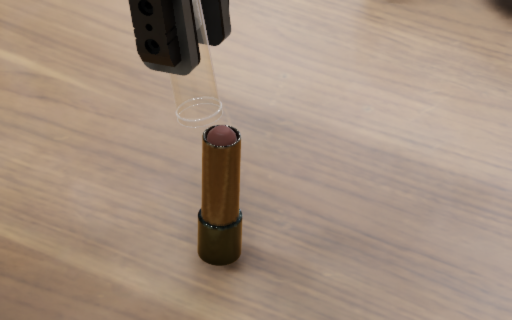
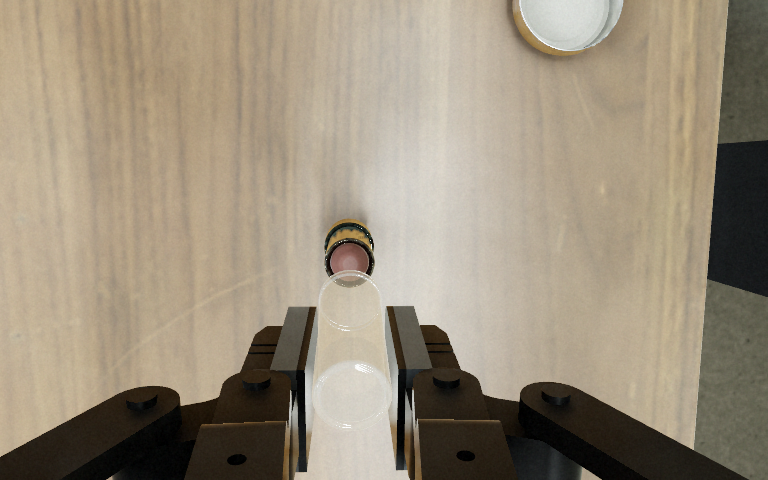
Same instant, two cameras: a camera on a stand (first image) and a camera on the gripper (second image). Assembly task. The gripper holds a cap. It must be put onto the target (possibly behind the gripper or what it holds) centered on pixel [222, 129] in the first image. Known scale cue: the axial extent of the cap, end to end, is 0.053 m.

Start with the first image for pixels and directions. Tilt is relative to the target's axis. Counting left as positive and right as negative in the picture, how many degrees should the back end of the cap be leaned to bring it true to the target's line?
-11°
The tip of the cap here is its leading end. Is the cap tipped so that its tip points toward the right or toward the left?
Its tip points toward the right.
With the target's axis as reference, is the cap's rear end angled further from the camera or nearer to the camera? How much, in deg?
6° further
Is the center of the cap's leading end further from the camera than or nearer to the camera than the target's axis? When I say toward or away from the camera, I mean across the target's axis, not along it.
Further
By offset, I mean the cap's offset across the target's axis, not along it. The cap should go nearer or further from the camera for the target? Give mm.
Nearer, 4.5 mm.
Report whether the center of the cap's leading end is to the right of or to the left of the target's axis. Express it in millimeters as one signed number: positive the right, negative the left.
-8.5
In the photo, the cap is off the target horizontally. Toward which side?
The left side
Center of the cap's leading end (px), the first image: [200, 115]
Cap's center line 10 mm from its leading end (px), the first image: [195, 93]
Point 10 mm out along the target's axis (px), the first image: [222, 108]
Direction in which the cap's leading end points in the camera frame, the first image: [0.16, 0.84, 0.51]
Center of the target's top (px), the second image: [349, 264]
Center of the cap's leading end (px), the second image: [350, 298]
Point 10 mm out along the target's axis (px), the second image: [349, 269]
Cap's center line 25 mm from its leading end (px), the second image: [351, 338]
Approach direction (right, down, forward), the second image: [-0.06, -0.11, 0.99]
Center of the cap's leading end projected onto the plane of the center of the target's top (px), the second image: [350, 296]
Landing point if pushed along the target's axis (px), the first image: [200, 122]
